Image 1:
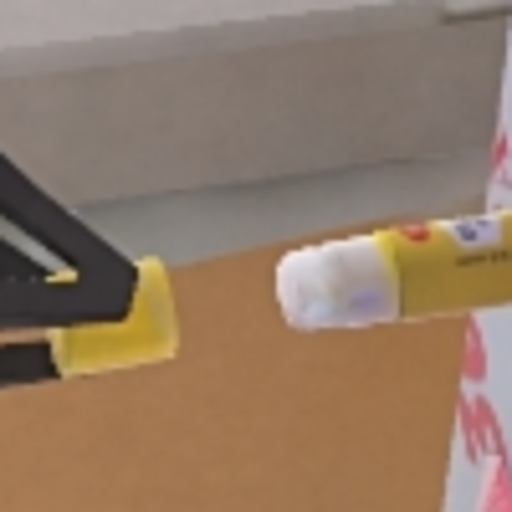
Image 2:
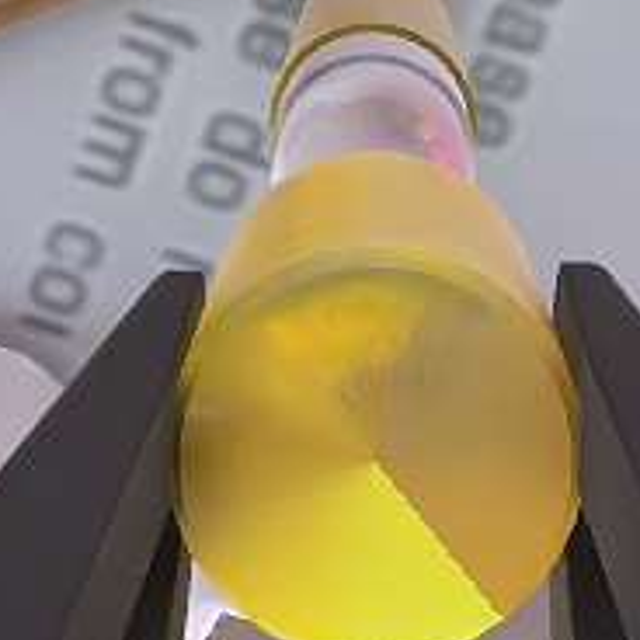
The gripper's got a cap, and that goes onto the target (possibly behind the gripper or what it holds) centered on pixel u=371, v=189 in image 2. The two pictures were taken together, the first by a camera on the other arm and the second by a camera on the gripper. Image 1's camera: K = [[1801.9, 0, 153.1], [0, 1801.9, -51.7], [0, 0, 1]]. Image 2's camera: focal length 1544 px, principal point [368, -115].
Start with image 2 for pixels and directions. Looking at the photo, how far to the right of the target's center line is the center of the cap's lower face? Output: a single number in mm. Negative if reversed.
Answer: 0.4
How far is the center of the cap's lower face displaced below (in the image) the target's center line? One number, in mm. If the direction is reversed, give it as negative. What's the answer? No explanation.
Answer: 1.5
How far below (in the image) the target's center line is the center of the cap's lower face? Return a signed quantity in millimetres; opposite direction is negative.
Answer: 1.5
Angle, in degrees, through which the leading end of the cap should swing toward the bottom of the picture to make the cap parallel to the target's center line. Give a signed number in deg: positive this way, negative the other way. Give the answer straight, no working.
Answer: -1
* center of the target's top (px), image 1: [283, 293]
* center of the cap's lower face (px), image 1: [163, 307]
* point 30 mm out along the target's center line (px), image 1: [172, 310]
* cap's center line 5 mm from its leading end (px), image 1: [144, 310]
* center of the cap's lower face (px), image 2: [374, 312]
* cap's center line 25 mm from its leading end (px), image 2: [375, 435]
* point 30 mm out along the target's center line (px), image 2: [369, 284]
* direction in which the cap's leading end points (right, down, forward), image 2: [0.00, -0.03, 1.00]
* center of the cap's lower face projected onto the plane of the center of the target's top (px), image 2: [375, 204]
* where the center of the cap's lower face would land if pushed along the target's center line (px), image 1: [281, 288]
